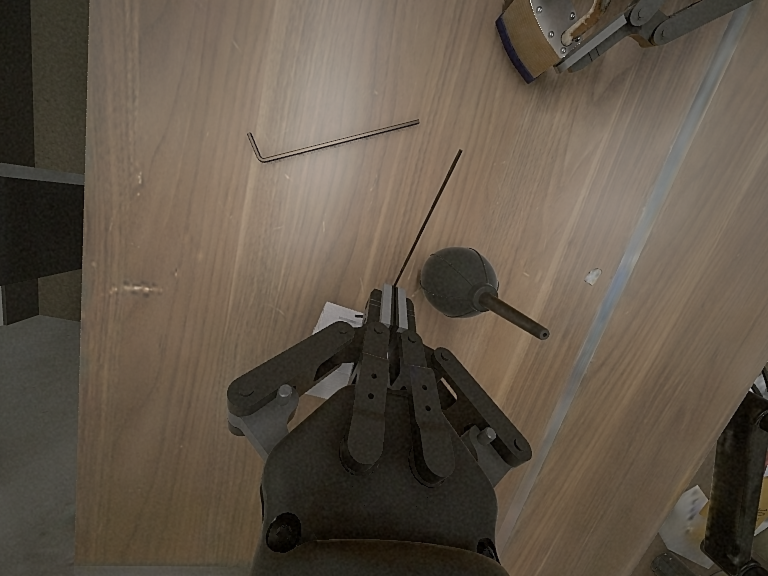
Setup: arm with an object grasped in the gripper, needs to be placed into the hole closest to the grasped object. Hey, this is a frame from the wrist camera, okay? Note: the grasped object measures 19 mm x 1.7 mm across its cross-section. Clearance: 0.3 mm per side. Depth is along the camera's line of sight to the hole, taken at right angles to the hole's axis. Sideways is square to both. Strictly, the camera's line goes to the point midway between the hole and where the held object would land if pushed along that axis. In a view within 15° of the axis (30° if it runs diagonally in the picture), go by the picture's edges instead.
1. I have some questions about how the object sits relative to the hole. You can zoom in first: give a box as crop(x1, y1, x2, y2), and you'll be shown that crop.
crop(320, 240, 450, 370)
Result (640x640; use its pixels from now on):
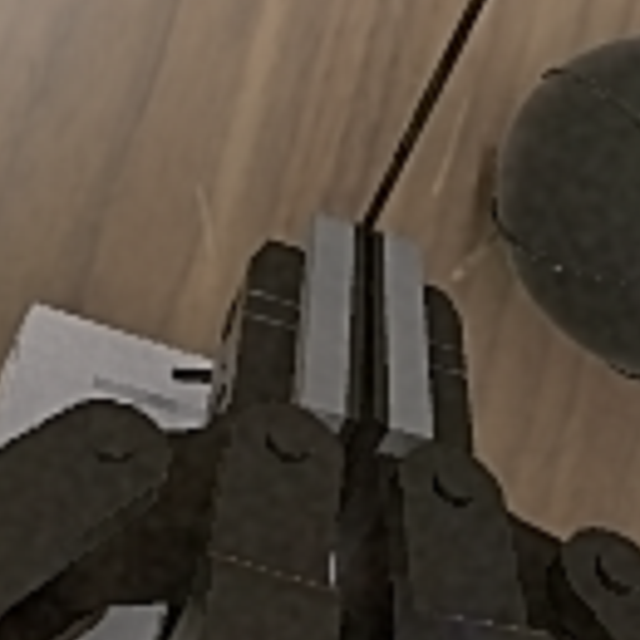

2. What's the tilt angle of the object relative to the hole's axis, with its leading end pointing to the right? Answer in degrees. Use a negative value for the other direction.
+6

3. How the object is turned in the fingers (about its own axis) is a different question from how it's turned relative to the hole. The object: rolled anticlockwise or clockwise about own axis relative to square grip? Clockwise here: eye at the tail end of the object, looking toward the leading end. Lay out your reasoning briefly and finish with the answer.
Across its leading end, its midline runs from (169, 381) to (291, 386)
Square in the fingers, that would run from (168, 367) to (292, 400)
So it's rolled about 17° anticlockwise
Final answer: anticlockwise

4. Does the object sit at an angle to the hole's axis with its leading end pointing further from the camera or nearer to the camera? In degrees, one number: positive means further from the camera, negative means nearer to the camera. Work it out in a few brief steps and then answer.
If it were straight, the object would be seen about 40° from end-on
It's seen about 45° from end-on
Its tail end leans 45 - 40 = 5° further from the camera, so its leading end points nearer to the camera
Final answer: -5

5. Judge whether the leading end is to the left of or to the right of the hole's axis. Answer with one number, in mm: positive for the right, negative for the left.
+8.1

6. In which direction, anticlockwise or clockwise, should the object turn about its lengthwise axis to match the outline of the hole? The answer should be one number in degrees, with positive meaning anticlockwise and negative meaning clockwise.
-16

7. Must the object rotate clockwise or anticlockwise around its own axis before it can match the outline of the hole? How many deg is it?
16 deg clockwise
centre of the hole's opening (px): (156, 401)
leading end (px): (231, 384)
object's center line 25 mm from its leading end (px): (286, 261)
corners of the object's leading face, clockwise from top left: (168, 377), (290, 382), (292, 391), (170, 386)
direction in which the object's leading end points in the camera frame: [-0.33, 0.71, 0.62]
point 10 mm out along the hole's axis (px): (178, 363)
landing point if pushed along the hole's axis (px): (202, 429)
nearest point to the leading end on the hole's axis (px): (183, 354)
